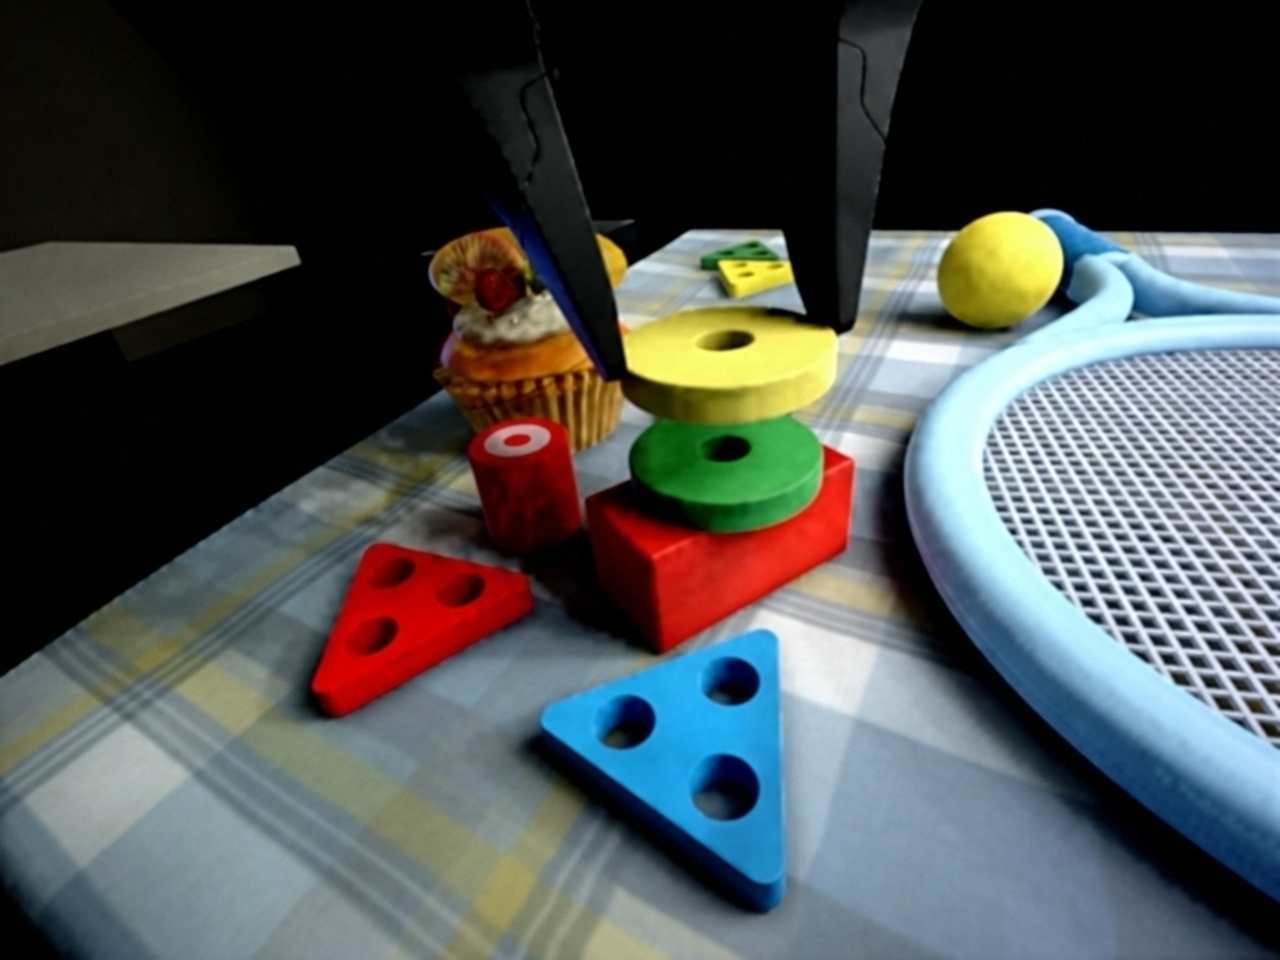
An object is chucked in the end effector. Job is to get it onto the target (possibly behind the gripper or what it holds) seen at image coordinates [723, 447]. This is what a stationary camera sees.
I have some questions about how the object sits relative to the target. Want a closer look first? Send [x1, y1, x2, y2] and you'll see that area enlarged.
[540, 240, 920, 620]
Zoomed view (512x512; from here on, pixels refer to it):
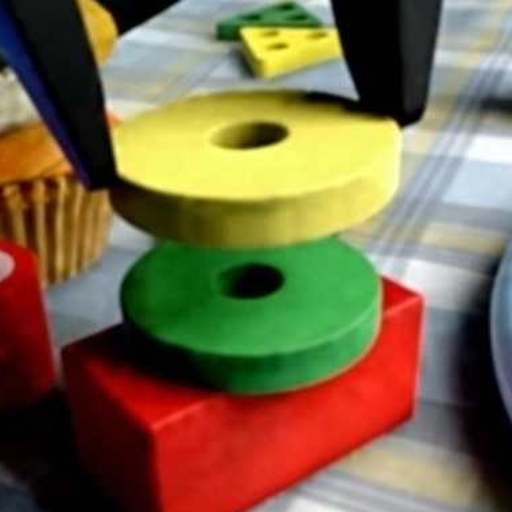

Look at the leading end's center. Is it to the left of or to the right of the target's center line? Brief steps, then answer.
Leading end at x=248, y=182, target at x=247, y=279
Gap along the axis ≈ 19.0 mm
Pushed straight on, it lands at x=251, y=288
Its miss has a component of 4.1 px right
Scale that way ≈ 6.0 px/mm
Offset = 4.1 / 6.0 = 0.7 mm
=> Right

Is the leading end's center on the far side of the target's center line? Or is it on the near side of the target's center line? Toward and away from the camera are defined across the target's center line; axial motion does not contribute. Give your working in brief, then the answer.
Leading end at x=248, y=182, target at x=247, y=279
Gap along the axis ≈ 19.0 mm
Pushed straight on, it lands at x=251, y=288
Its miss has a component of 9.3 px to the near side
Scale that way ≈ 3.0 px/mm
Offset = 9.3 / 3.0 = 3.1 mm
=> Near side

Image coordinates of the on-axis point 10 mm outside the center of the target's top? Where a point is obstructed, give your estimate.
x=245, y=226

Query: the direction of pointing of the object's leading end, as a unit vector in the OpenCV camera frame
[0.10, 0.84, 0.54]

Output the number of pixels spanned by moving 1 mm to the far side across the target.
2.9

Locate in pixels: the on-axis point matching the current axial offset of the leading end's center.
x=243, y=175

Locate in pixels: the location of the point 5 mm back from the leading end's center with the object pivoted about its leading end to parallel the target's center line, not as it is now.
x=247, y=152
